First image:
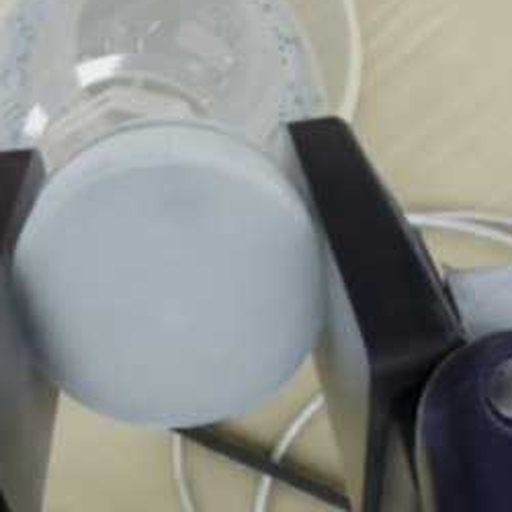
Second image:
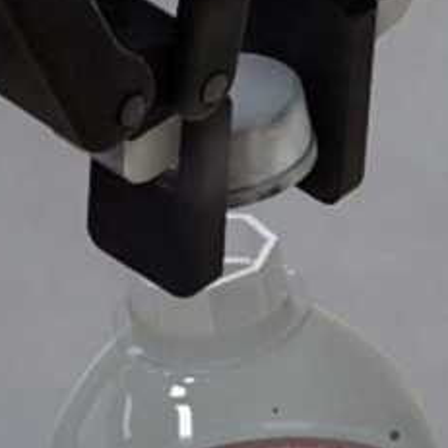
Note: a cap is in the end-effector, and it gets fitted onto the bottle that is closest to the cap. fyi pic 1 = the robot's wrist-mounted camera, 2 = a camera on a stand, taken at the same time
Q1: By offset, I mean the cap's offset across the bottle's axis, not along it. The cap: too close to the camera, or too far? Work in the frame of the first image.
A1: Too far
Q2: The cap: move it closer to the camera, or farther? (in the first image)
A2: Closer
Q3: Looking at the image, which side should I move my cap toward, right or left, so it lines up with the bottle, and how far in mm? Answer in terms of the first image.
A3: Left, 5 mm
